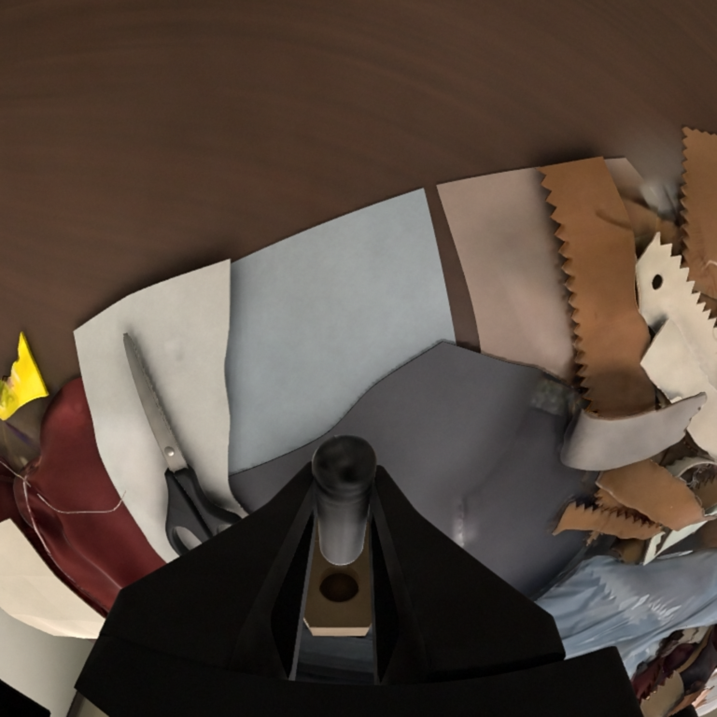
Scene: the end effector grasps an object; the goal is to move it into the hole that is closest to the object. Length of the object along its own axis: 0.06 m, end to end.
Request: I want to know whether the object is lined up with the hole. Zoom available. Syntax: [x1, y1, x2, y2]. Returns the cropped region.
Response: [260, 430, 460, 630]
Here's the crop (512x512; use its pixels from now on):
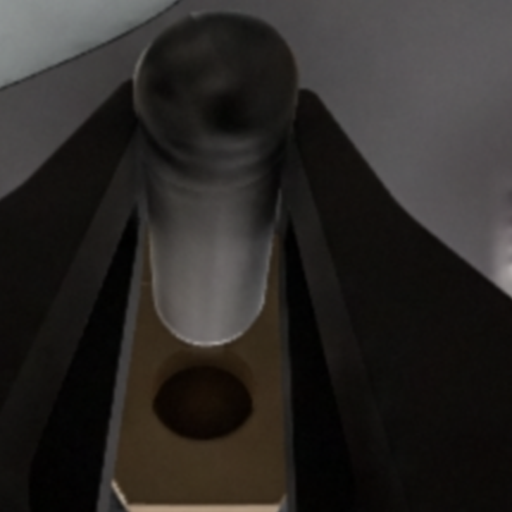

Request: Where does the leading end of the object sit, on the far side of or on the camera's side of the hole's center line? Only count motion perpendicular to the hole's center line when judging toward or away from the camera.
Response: far side

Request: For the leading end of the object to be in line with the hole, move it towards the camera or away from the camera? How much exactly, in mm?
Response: towards, 4.7 mm

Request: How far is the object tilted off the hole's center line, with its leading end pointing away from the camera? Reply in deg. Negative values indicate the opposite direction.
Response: -3.6

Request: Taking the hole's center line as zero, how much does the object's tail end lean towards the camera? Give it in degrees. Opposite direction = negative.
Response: -3.6

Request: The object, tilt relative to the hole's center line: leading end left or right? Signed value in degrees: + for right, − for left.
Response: 0.9

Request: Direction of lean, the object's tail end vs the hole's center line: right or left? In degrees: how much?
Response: left, 0.9°
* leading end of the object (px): (207, 306)
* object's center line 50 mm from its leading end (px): (210, 115)
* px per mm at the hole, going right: 5.7
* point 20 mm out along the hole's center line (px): (205, 358)
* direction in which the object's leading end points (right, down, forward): [-0.05, 0.81, 0.58]
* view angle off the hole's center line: 16.1°
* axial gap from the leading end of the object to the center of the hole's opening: 31.5 mm
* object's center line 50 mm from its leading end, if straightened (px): (216, 139)
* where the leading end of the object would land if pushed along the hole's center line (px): (203, 367)
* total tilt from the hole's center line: 3.7°
